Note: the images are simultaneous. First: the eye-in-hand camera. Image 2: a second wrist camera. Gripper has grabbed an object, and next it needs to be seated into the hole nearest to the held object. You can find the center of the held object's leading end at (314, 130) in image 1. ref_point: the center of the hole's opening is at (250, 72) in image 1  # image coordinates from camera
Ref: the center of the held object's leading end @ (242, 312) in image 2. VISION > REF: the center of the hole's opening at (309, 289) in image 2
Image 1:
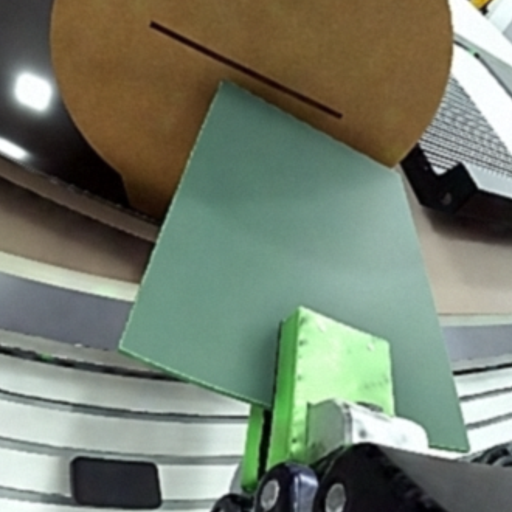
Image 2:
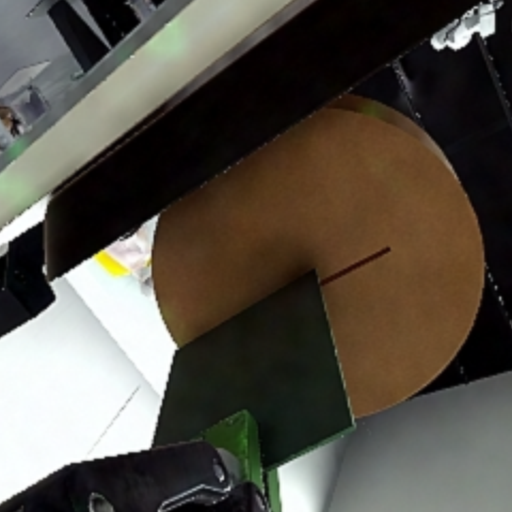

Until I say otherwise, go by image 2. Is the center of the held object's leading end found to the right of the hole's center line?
no
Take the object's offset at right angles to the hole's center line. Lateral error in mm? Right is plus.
-27 mm
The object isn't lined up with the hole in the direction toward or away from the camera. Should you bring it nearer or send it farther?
Nearer
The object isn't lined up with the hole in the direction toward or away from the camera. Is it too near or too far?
Too far
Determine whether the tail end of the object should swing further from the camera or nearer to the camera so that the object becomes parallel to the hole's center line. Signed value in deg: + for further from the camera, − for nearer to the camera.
3.2
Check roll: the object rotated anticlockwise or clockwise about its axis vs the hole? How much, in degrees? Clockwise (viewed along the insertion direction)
0.1° anticlockwise
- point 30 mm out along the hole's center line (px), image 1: (248, 120)
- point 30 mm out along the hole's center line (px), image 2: (303, 318)
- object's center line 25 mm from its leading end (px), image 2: (241, 336)
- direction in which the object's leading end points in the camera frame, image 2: [0.00, -0.54, 0.84]
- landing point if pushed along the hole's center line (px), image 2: (244, 306)
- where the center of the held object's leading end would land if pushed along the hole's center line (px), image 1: (313, 121)
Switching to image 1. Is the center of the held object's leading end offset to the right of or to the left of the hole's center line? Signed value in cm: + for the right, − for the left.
2.3
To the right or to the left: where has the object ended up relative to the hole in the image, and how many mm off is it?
To the right, 23 mm
